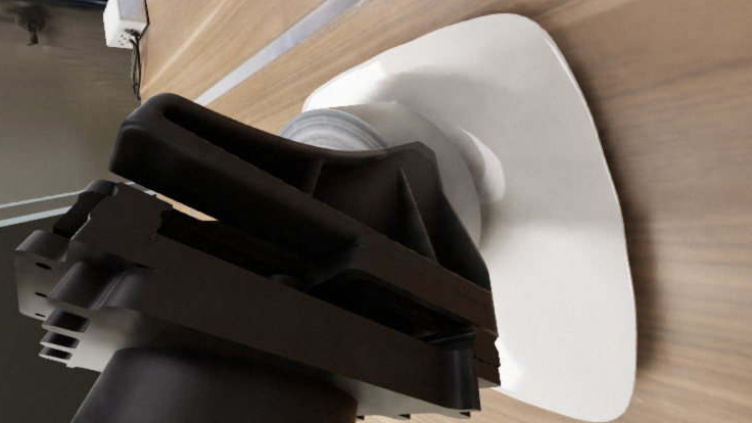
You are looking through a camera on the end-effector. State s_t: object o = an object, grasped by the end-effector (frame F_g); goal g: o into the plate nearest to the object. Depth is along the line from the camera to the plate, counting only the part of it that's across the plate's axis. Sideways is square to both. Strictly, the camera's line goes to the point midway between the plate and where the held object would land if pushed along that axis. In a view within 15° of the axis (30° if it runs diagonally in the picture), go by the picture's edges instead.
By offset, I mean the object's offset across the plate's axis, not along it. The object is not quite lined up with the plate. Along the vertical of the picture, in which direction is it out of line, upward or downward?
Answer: Upward
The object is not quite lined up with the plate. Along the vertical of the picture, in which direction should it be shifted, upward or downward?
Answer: Downward
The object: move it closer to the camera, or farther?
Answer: Closer
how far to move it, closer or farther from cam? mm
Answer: closer, 19.5 mm
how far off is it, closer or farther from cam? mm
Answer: farther, 19.5 mm
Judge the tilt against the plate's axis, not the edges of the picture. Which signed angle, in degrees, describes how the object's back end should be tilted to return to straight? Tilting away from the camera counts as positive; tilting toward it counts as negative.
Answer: +2°
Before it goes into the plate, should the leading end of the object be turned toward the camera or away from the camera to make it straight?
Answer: toward
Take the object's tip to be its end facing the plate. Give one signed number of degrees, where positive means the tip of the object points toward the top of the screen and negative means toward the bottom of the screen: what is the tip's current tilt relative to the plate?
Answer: 3
